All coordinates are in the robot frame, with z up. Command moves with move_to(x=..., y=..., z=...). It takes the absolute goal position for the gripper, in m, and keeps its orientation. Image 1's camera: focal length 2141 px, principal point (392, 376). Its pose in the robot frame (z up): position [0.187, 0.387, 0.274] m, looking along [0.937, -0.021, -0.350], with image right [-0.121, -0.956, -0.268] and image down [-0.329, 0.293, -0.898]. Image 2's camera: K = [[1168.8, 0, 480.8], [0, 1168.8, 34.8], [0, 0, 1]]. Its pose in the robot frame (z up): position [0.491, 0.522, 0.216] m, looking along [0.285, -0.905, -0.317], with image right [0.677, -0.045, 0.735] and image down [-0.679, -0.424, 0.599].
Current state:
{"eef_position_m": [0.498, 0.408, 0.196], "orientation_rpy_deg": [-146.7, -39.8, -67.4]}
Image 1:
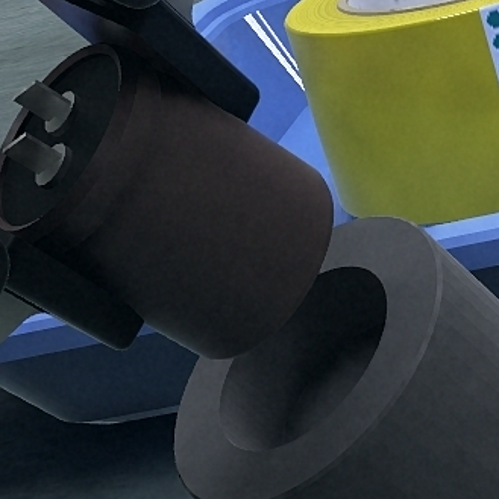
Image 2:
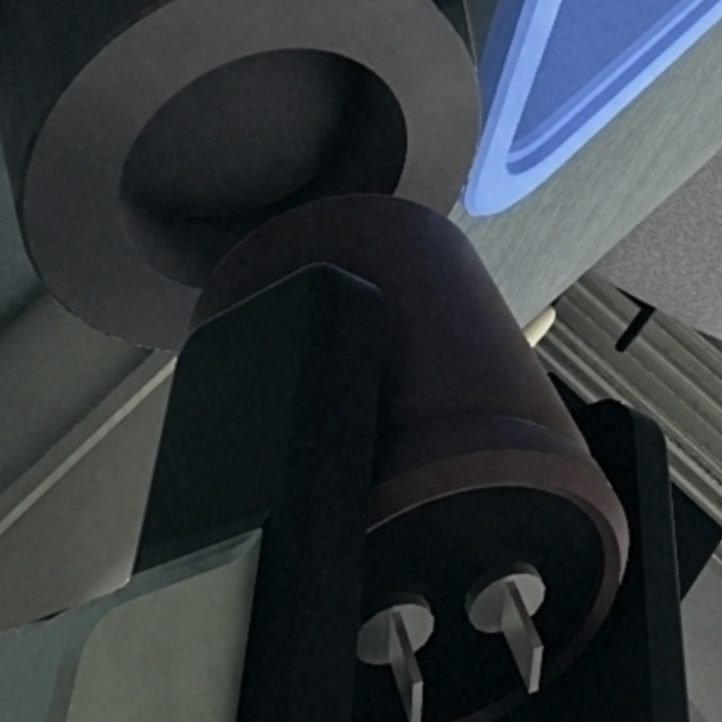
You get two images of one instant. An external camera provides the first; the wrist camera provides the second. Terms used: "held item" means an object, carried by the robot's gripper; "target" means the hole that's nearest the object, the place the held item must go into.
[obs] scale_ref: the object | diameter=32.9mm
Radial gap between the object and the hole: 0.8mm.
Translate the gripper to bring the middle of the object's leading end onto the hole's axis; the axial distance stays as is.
move_to(x=0.499, y=0.415, z=0.193)
